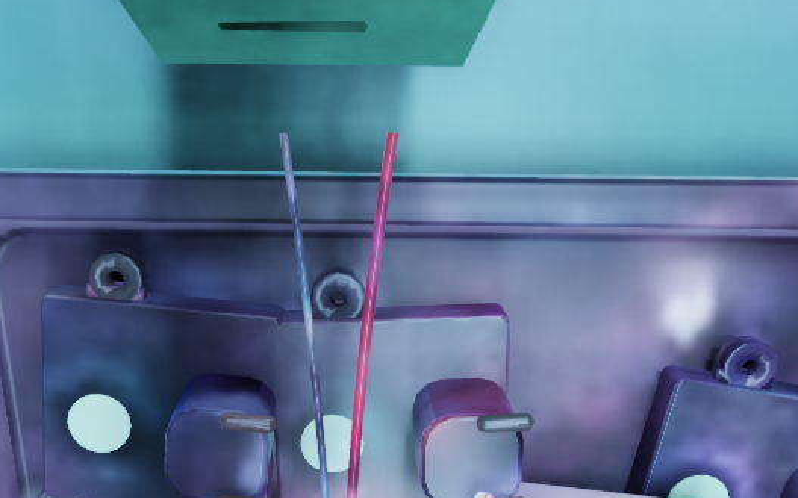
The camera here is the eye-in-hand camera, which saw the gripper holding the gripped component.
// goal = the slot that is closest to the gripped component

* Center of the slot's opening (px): [292, 26]
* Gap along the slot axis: 9.1 mm
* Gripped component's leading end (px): [338, 131]
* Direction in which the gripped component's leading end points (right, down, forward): [0.00, -0.97, -0.25]
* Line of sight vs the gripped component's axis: 88°
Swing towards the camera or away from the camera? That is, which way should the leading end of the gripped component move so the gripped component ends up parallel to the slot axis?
Away
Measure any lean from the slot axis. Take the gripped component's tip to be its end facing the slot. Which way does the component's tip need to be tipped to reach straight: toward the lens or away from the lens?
Away from the lens, by 10°.
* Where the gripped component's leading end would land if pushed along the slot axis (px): [340, 42]
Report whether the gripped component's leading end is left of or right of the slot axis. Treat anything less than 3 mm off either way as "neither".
Right
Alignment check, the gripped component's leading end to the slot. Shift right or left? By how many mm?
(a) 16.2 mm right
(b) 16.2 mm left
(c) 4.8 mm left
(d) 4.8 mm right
c
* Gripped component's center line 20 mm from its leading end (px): [337, 319]
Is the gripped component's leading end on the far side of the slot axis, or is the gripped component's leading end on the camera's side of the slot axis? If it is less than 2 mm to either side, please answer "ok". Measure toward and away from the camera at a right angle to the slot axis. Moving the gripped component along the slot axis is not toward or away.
Far side
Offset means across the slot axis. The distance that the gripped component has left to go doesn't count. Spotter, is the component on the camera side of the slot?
No
